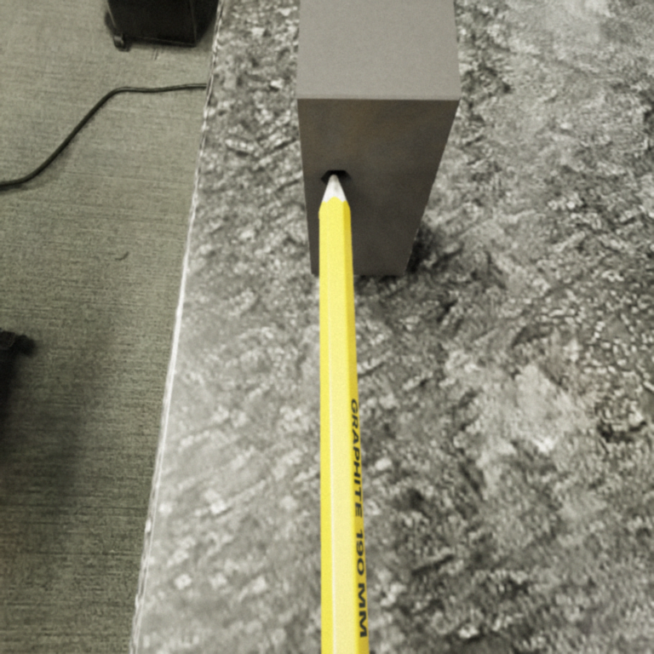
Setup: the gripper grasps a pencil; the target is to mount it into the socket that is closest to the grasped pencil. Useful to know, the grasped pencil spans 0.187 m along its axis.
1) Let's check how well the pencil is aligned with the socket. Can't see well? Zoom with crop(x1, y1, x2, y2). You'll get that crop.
crop(240, 110, 410, 280)
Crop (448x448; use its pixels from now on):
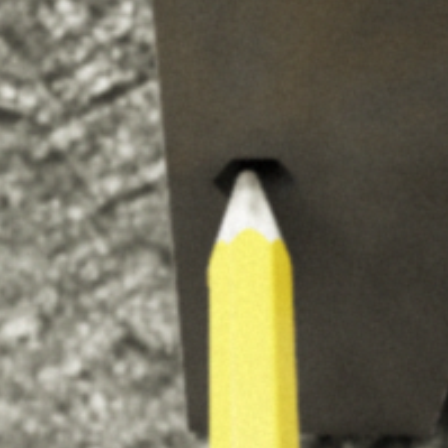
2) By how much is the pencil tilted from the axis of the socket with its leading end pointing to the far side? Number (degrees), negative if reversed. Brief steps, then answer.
If it were straight, the pencil would be seen about 54° from end-on
It's seen about 45° from end-on
Its rear end leans 54 - 45 = 9° to the near side, so its leading end points to the far side
Answer: 9
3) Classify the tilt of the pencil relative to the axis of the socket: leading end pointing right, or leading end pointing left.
Left
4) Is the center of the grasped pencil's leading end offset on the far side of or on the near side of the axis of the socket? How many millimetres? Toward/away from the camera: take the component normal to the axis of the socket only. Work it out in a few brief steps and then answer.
Leading end at [247, 175], socket at [255, 182]
Gap along the axis ≈ 1.2 mm
Pushed straight in, it lands at [248, 165]
Its miss has a component of 17.2 px to the near side
Scale that way ≈ 6.23 px/mm
Offset = 17.2 / 6.23 = 2.8 mm
Answer: 2.8 mm to the near side
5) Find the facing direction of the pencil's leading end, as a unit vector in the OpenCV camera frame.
[-0.01, -0.88, 0.47]
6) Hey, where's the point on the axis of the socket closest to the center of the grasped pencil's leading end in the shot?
[254, 192]
